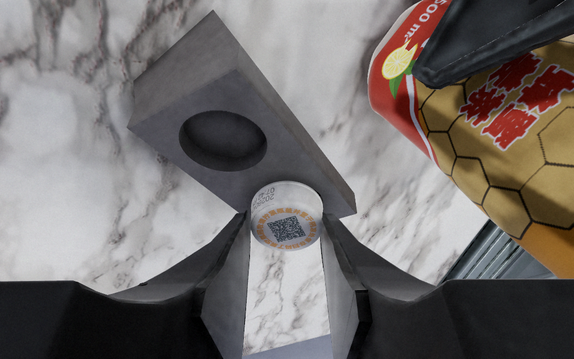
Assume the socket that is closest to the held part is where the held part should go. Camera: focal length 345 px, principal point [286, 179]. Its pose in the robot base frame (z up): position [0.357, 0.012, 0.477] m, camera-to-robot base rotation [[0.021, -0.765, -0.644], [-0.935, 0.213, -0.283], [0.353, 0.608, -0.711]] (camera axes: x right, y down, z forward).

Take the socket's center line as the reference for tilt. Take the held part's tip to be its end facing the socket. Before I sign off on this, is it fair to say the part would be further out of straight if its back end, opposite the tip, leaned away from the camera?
No
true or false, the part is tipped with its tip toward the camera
false
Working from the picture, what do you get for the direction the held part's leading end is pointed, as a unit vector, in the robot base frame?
[-0.02, -0.36, -0.93]
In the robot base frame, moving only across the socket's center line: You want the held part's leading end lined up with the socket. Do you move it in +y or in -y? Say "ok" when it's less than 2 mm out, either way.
ok
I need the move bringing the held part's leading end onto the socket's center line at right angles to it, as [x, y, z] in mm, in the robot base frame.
[-4.0, -1.0, -0.6]
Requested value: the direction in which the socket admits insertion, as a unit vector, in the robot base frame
[0.21, -0.35, -0.91]
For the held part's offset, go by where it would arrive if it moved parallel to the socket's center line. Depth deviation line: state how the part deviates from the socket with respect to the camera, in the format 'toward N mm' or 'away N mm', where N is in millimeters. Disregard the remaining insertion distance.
toward 4.1 mm
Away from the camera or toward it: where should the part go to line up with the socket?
Away from it
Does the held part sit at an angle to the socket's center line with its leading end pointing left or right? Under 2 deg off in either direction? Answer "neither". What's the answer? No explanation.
neither
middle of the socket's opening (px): [288, 204]
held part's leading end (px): [287, 207]
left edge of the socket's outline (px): [253, 204]
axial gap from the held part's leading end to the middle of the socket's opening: 0.45 cm
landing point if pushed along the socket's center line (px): [287, 199]
